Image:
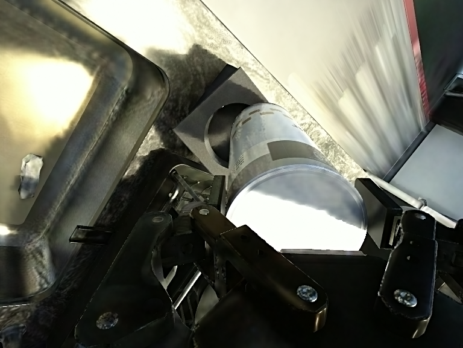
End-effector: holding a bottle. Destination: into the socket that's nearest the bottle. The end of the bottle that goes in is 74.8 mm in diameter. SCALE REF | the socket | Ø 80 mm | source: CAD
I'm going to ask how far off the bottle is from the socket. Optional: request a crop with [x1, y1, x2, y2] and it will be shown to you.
[110, 50, 340, 280]
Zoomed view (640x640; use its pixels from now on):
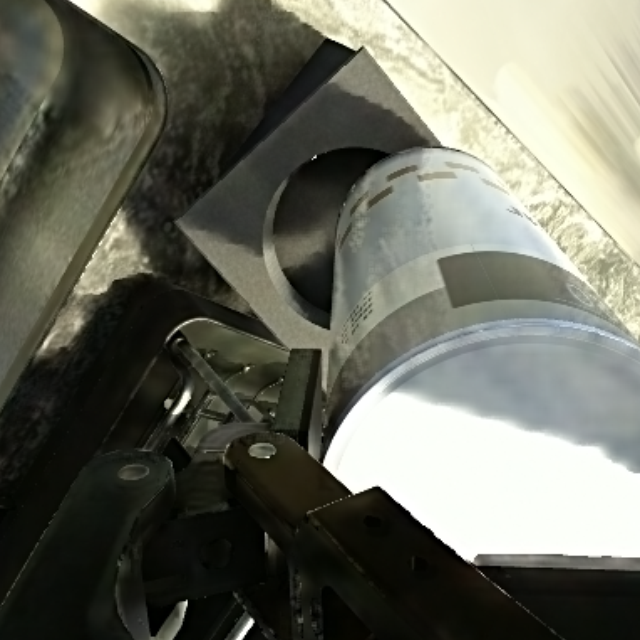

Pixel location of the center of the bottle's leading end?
(427, 240)

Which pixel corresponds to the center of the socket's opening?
(354, 243)

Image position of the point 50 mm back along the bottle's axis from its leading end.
(440, 282)

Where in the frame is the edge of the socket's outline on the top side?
(355, 147)

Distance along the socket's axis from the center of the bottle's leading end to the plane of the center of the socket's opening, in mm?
Can't tell exactly when looking along the axis: about 2 to 36 mm. A look from the side would settle it.

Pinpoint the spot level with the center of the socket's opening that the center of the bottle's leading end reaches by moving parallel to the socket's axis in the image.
(425, 234)

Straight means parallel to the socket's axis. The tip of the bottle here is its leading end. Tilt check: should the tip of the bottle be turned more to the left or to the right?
right

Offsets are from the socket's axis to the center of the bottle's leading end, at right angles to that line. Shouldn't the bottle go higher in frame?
No

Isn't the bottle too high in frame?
Yes

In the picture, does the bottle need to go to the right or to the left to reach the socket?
It needs to go to the left.

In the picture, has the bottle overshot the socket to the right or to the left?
It has overshot to the right.

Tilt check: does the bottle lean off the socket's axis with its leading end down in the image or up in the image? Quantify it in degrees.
Up, 8°

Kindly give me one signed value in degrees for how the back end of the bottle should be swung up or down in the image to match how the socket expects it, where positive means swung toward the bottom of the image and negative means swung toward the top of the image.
-8°
